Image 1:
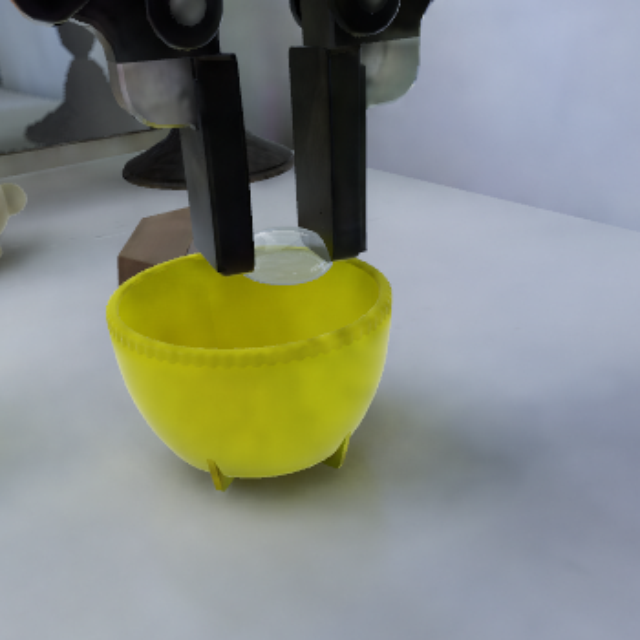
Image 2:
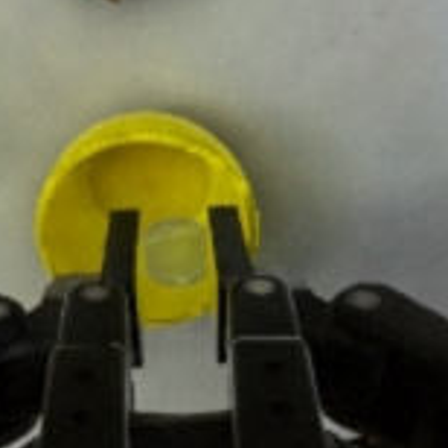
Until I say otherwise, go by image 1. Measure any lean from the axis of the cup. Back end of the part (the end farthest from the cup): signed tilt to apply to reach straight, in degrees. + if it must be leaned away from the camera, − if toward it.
4°
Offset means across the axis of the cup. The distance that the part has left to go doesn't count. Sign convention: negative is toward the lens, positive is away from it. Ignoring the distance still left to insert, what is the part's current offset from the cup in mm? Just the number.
1
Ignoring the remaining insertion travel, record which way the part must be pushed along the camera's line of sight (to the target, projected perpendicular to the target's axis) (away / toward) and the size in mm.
Toward, 1 mm
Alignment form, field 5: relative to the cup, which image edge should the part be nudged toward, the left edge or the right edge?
Left edge
